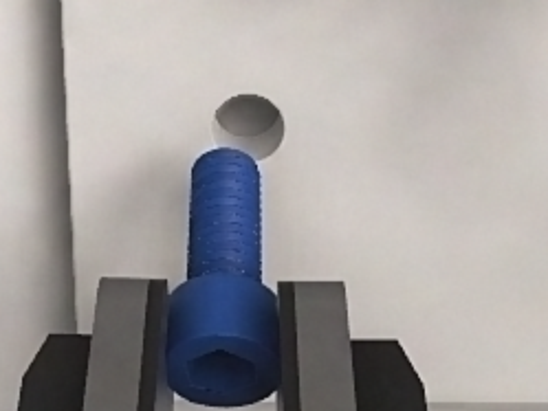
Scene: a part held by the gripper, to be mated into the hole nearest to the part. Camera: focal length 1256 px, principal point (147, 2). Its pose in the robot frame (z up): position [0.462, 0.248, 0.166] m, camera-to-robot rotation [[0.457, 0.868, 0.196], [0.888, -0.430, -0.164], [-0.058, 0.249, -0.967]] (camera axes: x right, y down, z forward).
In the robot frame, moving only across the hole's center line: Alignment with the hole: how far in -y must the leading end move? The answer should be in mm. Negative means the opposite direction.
-3.3
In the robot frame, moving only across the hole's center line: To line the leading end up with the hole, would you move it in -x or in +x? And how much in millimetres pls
-x, 0.3 mm
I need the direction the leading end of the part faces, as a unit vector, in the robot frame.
[-0.37, 0.20, -0.91]
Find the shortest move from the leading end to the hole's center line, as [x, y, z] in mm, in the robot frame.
[-0.3, 3.3, 0.0]
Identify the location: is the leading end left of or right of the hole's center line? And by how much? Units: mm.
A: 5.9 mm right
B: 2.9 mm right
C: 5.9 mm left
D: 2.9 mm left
D
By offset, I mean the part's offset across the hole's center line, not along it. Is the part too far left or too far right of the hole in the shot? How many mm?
Left, 2.9 mm
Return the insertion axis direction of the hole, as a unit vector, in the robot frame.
[0.00, 0.00, -1.00]
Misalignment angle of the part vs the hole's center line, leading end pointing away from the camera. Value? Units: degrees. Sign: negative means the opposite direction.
-24
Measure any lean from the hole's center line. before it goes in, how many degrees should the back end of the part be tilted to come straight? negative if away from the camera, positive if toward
+24°
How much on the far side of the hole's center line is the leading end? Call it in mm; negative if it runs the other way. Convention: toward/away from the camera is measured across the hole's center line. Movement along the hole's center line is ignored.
1.6
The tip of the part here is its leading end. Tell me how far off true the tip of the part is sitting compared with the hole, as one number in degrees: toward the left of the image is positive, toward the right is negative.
-2°
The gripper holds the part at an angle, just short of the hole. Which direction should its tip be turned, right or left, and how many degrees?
Left, 2 degrees
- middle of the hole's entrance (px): (247, 129)
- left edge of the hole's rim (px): (211, 129)
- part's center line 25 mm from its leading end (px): (222, 346)
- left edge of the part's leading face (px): (191, 172)
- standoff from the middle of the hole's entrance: 10.4 mm
